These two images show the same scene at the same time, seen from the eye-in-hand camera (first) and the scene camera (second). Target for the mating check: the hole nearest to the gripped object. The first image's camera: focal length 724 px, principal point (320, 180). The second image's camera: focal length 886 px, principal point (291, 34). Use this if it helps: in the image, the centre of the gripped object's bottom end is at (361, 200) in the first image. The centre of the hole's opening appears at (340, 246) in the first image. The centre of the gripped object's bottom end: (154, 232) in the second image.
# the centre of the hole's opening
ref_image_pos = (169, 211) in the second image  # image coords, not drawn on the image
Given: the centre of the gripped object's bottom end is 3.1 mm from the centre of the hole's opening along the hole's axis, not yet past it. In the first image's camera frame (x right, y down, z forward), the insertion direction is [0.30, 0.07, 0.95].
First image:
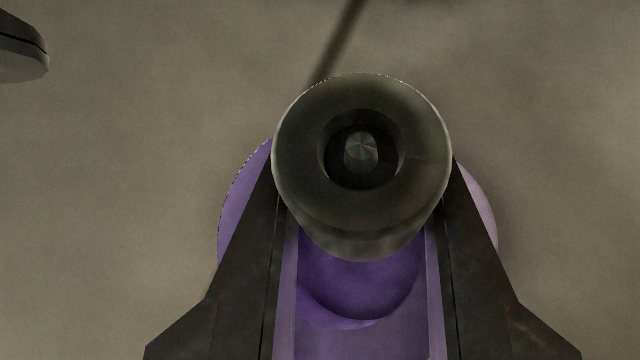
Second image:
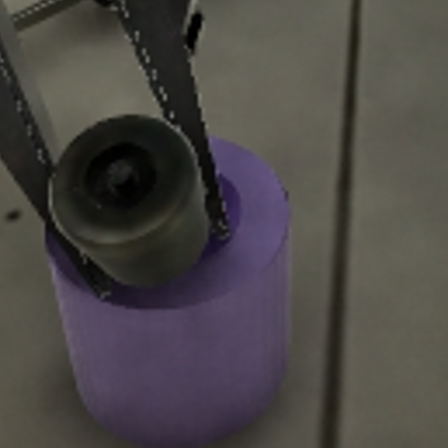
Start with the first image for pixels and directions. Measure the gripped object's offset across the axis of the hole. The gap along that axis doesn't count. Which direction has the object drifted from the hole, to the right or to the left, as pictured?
It has drifted to the right.
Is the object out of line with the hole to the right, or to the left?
right
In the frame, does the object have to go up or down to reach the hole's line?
It has to go down in the frame.
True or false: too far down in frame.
False
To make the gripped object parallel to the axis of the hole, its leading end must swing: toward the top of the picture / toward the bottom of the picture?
up
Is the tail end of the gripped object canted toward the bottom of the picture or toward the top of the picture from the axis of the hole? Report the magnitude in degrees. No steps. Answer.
up, 15°
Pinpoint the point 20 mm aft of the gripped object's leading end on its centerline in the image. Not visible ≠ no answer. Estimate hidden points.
(360, 144)
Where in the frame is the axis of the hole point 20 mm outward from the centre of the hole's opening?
(292, 248)
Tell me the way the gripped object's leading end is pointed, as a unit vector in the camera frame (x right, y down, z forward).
[0.06, 0.33, 0.94]
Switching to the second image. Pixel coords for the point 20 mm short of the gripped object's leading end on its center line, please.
(118, 171)
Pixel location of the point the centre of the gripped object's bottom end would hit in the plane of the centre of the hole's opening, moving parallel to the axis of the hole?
(155, 246)
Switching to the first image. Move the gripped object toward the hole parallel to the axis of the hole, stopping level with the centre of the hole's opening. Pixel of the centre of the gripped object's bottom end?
(366, 201)
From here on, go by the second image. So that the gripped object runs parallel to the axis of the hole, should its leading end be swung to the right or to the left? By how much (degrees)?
left, 10°
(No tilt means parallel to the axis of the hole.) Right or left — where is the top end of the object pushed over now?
It is pushed over to the left.
